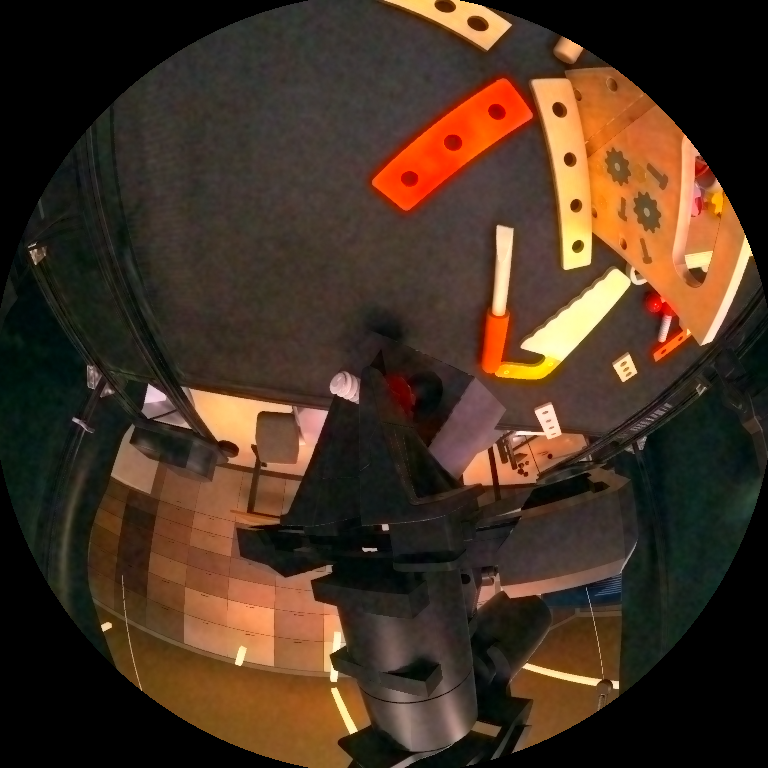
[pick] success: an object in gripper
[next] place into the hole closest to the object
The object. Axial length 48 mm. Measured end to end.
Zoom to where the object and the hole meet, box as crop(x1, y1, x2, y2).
crop(280, 340, 460, 520)
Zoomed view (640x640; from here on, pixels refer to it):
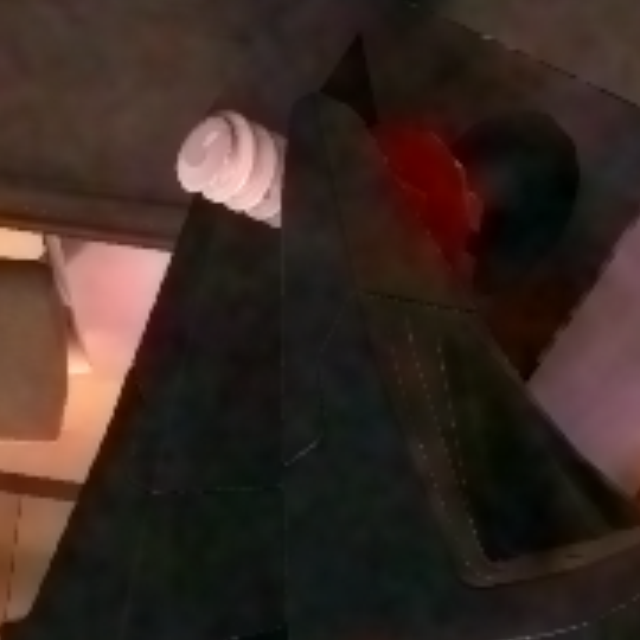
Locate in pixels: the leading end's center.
x=415, y=245
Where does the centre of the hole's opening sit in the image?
x=490, y=200
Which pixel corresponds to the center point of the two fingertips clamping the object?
x=286, y=116
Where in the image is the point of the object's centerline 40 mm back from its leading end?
x=249, y=168
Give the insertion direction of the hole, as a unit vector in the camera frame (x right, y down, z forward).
[0.68, 0.43, 0.59]
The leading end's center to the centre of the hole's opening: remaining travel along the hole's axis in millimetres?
7.1 mm
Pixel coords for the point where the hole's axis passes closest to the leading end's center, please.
x=464, y=183
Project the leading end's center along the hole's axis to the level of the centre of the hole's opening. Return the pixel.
x=443, y=260
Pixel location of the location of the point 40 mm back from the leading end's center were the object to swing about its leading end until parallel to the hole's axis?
x=227, y=136
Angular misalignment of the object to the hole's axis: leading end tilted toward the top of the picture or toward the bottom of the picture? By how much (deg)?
up, 2°
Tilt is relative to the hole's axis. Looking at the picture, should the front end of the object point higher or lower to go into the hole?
lower
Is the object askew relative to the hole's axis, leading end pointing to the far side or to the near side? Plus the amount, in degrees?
far side, 12°
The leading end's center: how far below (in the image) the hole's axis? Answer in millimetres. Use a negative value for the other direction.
12.7
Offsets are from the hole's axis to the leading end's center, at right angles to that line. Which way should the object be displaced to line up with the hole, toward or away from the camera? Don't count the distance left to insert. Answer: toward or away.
toward
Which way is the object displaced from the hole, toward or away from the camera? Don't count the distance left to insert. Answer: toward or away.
away
